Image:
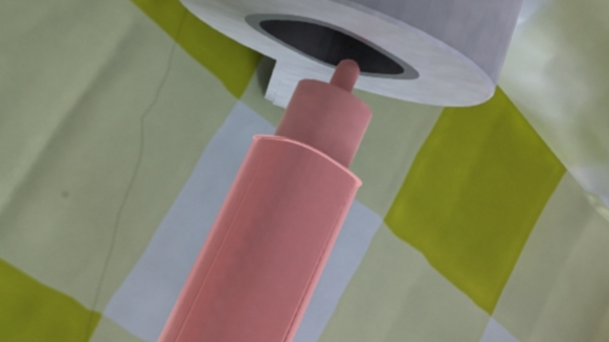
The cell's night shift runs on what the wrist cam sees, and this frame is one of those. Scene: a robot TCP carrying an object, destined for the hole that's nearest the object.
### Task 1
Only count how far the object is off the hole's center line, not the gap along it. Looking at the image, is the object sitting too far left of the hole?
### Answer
No
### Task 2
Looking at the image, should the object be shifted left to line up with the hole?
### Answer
Yes
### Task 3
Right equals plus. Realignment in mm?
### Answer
-3.4 mm
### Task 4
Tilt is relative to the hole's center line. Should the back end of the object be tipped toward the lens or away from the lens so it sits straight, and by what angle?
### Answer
Away from the lens, 8°
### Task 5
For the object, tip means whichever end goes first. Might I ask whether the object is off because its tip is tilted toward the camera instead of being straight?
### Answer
No
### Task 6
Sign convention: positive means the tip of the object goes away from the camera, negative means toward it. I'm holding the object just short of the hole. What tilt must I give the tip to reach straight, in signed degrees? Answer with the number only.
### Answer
-8
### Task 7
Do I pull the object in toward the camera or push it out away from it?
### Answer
Push it out away from the camera, 1.8 mm.
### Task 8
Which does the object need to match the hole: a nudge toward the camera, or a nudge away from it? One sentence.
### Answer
It needs a nudge away from the camera.
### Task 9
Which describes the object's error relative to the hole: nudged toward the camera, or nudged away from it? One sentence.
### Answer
It's nudged toward the camera.
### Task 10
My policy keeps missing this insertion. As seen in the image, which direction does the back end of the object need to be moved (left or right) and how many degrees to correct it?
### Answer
Right, 5 degrees
